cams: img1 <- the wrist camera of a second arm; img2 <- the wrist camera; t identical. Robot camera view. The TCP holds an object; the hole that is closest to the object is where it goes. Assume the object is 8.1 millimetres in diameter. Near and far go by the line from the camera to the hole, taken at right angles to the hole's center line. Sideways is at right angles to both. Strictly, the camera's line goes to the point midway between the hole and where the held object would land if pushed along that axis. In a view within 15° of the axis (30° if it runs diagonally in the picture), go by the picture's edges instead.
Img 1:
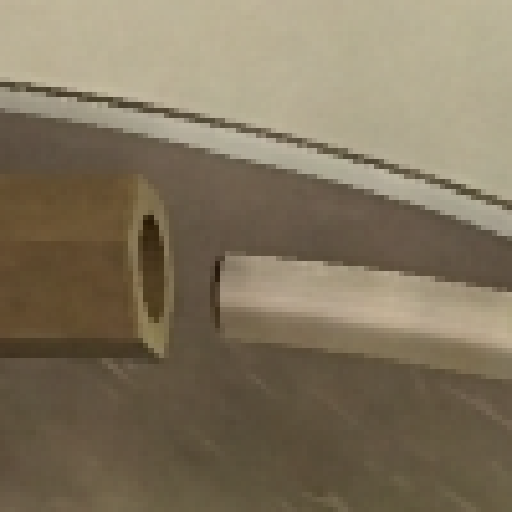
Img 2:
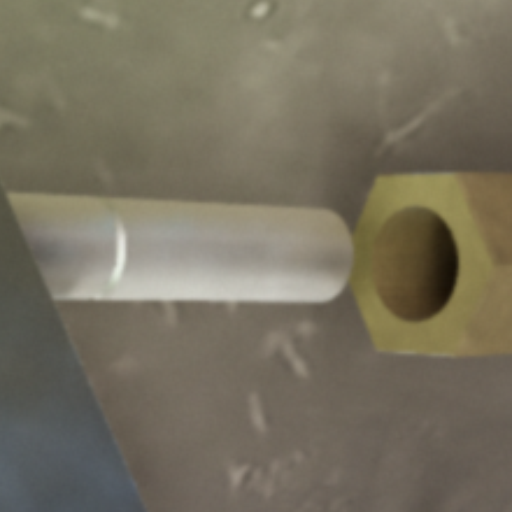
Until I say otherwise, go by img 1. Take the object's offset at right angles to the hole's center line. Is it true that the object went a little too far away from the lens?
Yes
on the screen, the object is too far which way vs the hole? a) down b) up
a
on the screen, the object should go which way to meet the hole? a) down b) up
b
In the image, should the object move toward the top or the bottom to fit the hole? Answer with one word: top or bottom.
top
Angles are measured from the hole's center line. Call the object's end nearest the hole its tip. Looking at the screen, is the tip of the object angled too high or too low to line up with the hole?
Too high
